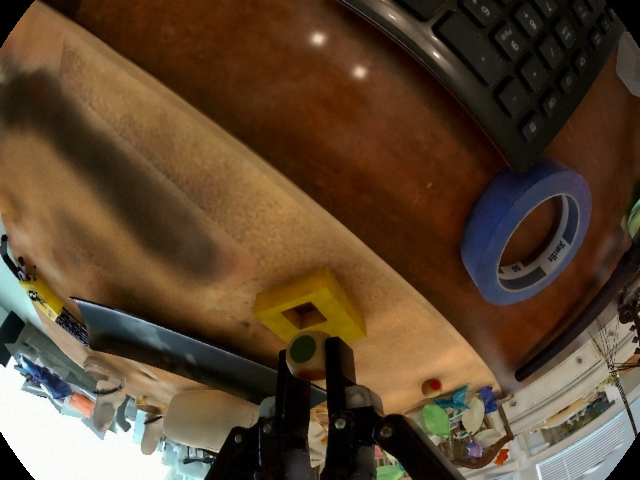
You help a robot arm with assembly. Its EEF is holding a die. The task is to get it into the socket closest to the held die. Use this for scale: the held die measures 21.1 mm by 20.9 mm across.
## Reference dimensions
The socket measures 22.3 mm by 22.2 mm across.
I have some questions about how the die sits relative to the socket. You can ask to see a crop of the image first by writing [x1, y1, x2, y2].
[230, 270, 410, 450]
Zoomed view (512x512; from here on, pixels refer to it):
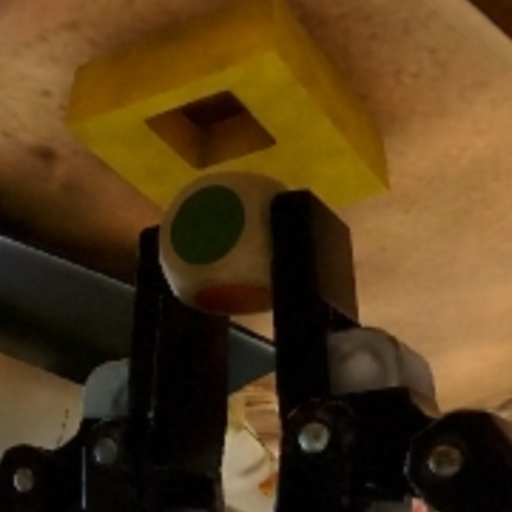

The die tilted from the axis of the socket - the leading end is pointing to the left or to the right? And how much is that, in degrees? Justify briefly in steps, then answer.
Leading end at [236, 195]
20 mm back along its center line: [236, 293]
If it were straight, that would be at [236, 289]
The difference has a component of 0.1 px to the left
At about 5.79 px/mm, that's 0.1 / 5.79 = 0.0 mm
Its tail end leans asin(0.0 / 20) = 0° that way
=> 0°

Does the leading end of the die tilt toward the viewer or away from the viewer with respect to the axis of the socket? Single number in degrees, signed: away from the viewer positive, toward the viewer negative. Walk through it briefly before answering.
Leading end at [236, 195]
20 mm back along its center line: [236, 293]
If it were straight, that would be at [236, 289]
The difference has a component of 3.6 px away from the viewer
At about 2.32 px/mm, that's 3.6 / 2.32 = 1.6 mm
Its tail end leans asin(1.6 / 20) = 5° that way, so its leading end points toward the viewer
=> -5

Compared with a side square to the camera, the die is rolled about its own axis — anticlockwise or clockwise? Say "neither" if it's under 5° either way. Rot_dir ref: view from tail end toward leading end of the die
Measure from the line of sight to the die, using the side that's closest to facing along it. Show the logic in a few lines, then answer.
Across its leading end, its midline runs from [190, 206] to [286, 182]
Square to the camera, that would run from [182, 194] to [291, 195]
So it's rolled about 29° anticlockwise
=> Anticlockwise

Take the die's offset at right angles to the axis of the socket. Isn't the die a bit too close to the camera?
Yes

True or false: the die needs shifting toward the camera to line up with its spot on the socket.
False

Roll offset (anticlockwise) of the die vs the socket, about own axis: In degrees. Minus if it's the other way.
-1
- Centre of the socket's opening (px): [211, 132]
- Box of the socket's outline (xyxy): [140, 88, 279, 171]
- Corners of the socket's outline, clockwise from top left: [140, 120], [228, 88], [279, 143], [196, 171]
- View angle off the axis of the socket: 53°
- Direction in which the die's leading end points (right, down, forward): [-0.01, -0.64, 0.76]
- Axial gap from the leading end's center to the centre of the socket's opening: 22.9 mm
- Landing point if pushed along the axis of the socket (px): [237, 103]
